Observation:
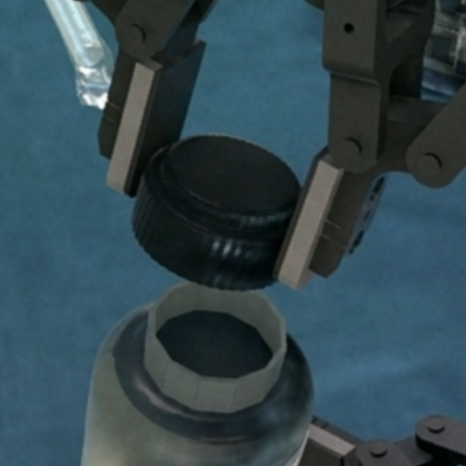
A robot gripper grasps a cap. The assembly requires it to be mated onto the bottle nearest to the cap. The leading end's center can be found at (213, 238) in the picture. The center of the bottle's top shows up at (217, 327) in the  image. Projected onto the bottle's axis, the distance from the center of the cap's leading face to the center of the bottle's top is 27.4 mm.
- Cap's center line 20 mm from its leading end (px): (233, 172)
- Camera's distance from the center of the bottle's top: 45.4 cm
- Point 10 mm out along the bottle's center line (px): (223, 302)
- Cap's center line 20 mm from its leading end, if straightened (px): (225, 180)
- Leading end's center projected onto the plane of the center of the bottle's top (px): (197, 311)
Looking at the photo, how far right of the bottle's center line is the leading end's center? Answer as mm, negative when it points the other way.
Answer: -6.0
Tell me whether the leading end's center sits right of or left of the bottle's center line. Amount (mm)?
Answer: Left, 6.0 mm
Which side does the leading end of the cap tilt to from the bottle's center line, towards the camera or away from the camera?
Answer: Towards
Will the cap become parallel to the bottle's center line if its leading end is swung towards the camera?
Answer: No
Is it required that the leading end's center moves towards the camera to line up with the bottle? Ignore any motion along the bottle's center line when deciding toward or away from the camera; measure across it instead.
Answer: Yes
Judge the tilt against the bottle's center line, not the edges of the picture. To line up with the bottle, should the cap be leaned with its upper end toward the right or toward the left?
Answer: Its upper end should be leaned toward the left.
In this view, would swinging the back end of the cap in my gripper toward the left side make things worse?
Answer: No
